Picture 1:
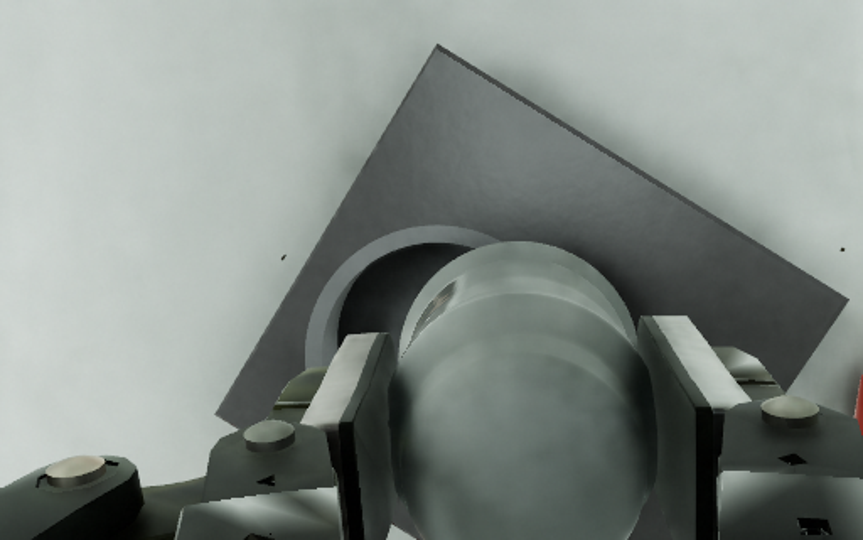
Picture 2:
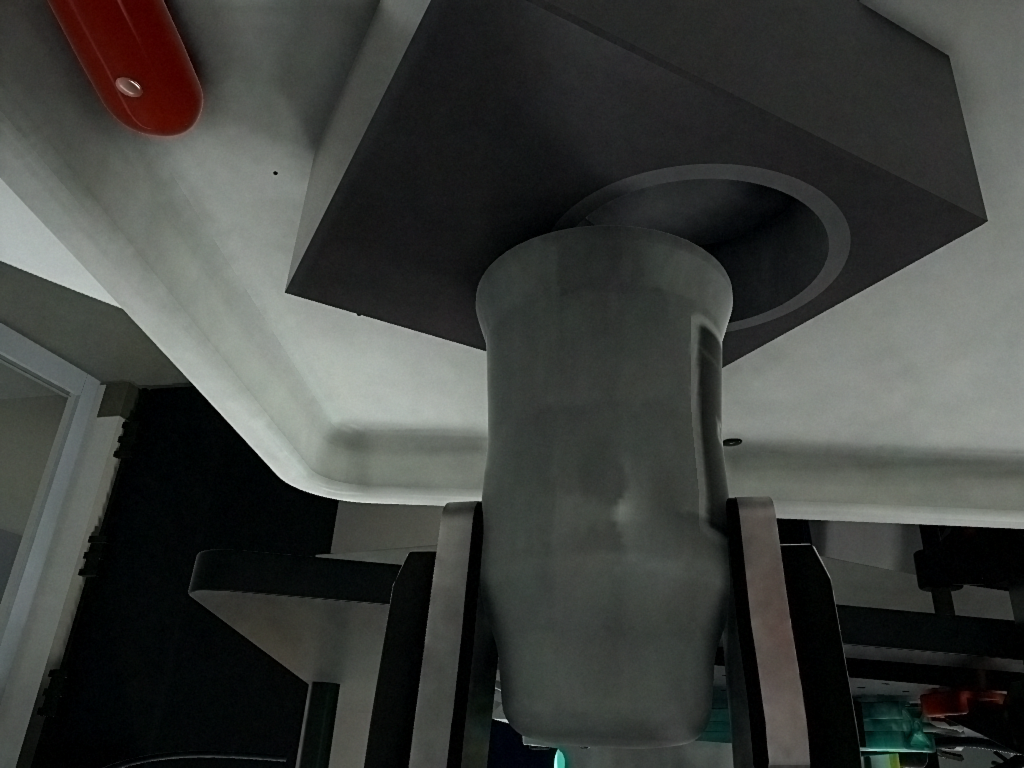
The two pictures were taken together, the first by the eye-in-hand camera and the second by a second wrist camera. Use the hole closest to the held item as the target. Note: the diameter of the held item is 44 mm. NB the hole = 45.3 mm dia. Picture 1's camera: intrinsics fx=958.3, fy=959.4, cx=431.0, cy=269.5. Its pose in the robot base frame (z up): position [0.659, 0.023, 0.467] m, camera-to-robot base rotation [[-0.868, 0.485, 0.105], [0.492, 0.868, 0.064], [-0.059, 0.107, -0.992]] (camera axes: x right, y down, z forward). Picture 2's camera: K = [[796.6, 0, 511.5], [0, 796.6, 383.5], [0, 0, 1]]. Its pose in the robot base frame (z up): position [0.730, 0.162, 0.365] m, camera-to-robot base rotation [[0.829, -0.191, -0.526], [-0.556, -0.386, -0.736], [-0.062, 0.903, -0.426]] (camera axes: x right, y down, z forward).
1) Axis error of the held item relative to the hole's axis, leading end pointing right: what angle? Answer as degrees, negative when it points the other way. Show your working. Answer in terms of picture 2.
Leading end at (601, 298)
50 mm back along its center line: (604, 586)
If it were straight, that would be at (597, 586)
The difference has a component of 7.1 px right
At about 6.77 px/mm, that's 7.1 / 6.77 = 1.0 mm
Its tail end leans asin(1.0 / 50) = 1° that way, so its leading end points left
Answer: -1
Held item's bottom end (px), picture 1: (517, 358)
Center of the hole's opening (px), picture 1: (437, 359)
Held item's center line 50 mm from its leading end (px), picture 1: (520, 433)
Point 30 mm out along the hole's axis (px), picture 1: (427, 395)
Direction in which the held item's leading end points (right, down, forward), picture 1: [0.08, -0.11, 0.99]
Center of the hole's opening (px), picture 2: (690, 264)
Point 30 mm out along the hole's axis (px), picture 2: (696, 422)
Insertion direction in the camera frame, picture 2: [0.06, -0.90, 0.43]
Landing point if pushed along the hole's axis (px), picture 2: (602, 268)
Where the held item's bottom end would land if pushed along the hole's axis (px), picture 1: (516, 352)

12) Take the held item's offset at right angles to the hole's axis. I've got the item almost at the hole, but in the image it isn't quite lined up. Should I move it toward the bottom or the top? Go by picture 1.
bottom

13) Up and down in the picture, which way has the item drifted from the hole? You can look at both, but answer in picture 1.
Up
